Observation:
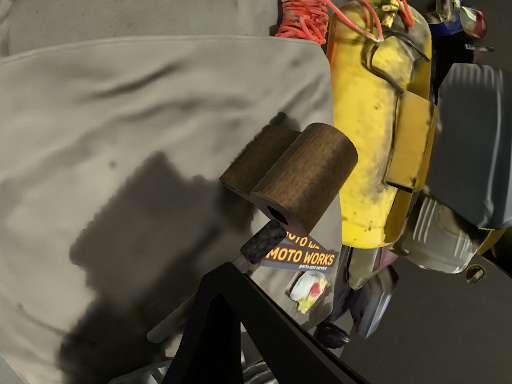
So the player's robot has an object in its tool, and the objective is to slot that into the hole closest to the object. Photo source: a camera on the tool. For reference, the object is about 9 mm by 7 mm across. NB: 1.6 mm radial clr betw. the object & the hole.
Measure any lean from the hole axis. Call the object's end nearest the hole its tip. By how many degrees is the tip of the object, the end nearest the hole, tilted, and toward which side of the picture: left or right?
8° to the right
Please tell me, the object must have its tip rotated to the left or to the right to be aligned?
To the left.
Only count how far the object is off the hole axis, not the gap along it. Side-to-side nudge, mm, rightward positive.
-3.9 mm
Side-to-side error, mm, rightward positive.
3.9 mm
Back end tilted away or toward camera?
away
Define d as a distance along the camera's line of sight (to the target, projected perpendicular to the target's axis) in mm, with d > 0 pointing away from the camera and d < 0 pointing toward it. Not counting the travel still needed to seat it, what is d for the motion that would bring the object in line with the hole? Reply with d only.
9.6
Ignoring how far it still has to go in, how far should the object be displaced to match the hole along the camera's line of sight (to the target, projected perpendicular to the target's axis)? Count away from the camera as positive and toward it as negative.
+9.6 mm
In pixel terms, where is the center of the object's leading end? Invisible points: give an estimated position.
(281,225)
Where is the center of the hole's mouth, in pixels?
(277,215)
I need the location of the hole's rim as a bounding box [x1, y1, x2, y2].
[267, 205, 288, 225]
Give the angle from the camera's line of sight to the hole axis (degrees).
75°
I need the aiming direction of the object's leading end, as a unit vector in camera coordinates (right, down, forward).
[0.73, -0.67, 0.11]
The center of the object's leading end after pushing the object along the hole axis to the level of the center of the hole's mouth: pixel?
(288,216)
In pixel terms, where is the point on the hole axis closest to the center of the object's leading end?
(271,223)
